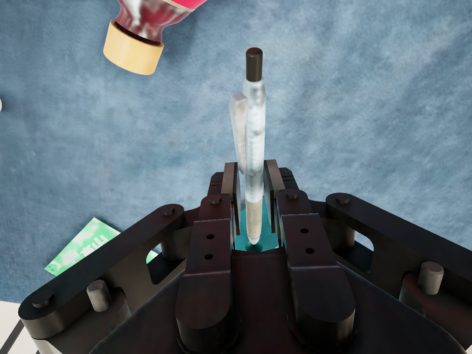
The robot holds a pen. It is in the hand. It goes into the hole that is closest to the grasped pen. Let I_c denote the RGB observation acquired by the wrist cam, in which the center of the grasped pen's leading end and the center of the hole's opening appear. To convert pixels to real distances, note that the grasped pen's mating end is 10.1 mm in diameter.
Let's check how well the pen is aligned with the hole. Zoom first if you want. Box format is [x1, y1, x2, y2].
[210, 190, 310, 290]
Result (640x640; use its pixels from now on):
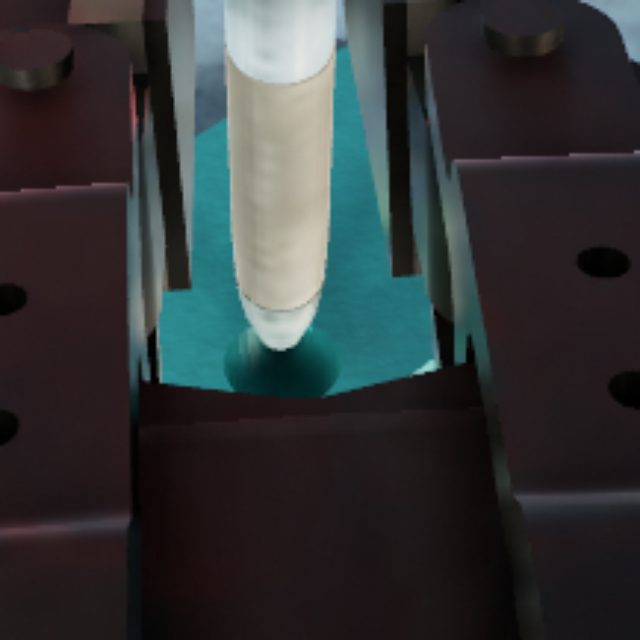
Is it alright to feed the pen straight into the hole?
No. Tilt the pen's tail end 17° away from the camera, pivoting on its leading end. Move the pen 3 mm towards the camera. Then guide it straight in.
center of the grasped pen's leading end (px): [279, 332]
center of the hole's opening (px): [282, 362]
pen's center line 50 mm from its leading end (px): [280, 73]
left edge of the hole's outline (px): [223, 365]
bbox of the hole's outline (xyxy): [223, 320, 341, 407]
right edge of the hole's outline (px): [342, 359]
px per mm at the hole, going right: 8.8
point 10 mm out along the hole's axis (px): [278, 297]
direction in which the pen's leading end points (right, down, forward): [0.04, 0.65, 0.76]
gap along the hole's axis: 2 mm
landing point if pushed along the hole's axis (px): [280, 344]
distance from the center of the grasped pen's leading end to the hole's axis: 3 mm
